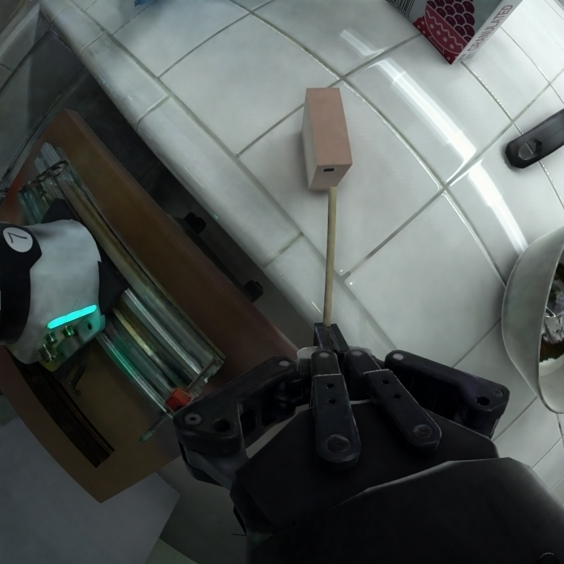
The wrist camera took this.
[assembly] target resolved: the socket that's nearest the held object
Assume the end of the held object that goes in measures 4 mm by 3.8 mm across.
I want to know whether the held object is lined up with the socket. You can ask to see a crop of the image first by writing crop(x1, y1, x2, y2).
crop(280, 160, 380, 260)
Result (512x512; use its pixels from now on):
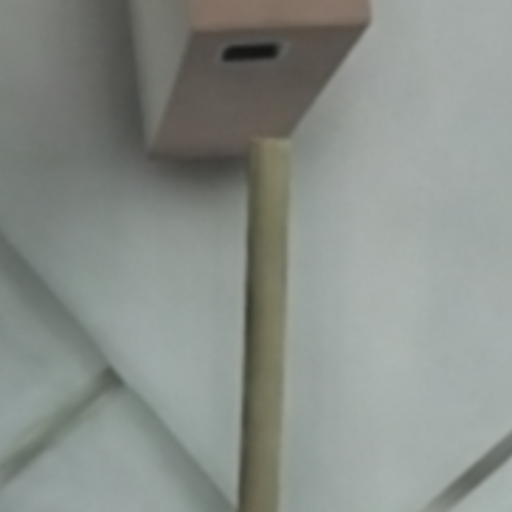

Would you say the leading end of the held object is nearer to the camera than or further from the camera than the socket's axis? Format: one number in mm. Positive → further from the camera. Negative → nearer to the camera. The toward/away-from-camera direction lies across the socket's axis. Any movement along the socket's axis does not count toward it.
0.3

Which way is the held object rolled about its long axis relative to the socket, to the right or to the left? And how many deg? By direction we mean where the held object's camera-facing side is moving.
Hard to tell from this view: somewhere between 21° left and 11° right. A closer look or another angle would help.

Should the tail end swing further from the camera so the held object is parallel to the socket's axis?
no

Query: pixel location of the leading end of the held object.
(269, 139)

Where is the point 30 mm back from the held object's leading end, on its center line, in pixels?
(261, 434)

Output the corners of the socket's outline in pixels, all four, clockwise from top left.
(226, 45), (286, 42), (276, 59), (219, 62)

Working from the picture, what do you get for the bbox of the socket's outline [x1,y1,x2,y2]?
[219, 42, 286, 62]

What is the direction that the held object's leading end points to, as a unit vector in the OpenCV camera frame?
[-0.01, -0.94, -0.35]

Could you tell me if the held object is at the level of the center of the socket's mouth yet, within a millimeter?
no

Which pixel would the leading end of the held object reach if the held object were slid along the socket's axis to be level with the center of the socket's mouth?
(258, 52)
